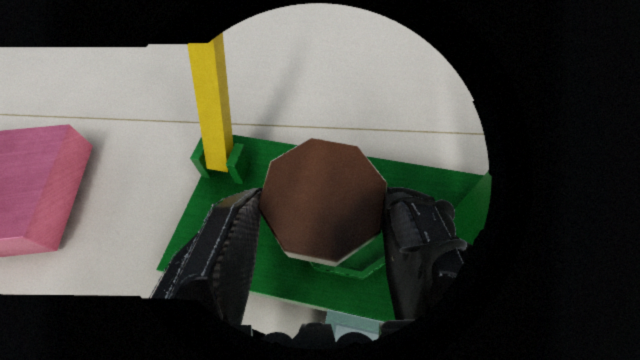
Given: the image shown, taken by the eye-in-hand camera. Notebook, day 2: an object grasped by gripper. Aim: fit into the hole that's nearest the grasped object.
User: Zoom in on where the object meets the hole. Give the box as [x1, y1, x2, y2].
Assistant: [180, 50, 480, 350]
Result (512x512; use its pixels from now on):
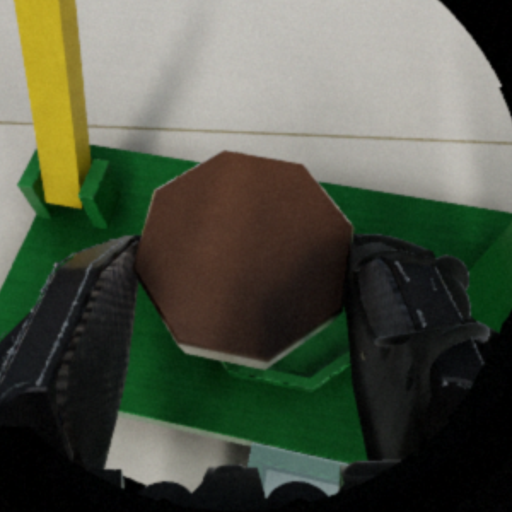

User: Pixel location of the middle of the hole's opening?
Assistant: (286, 287)

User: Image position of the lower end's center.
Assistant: (244, 269)

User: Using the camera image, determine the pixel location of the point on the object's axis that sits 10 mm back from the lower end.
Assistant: (244, 257)

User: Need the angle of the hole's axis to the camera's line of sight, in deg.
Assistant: 24 degrees

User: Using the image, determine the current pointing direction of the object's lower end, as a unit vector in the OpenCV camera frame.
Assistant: [0.01, 0.35, 0.94]

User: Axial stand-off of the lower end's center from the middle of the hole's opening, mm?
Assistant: 25.4 mm

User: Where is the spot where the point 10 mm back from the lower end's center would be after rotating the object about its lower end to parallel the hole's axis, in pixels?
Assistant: (243, 250)

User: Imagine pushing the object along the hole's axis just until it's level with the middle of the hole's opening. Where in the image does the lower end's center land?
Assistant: (244, 307)

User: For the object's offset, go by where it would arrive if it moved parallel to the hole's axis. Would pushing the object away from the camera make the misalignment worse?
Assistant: No

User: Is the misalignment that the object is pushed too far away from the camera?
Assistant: No

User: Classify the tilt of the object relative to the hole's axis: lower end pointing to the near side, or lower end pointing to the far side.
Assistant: Far side

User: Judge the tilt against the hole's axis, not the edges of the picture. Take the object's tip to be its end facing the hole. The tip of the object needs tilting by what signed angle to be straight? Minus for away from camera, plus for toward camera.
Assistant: +10°

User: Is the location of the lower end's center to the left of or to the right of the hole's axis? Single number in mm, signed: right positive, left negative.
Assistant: -11.5

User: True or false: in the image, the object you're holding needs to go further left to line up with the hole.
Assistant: False
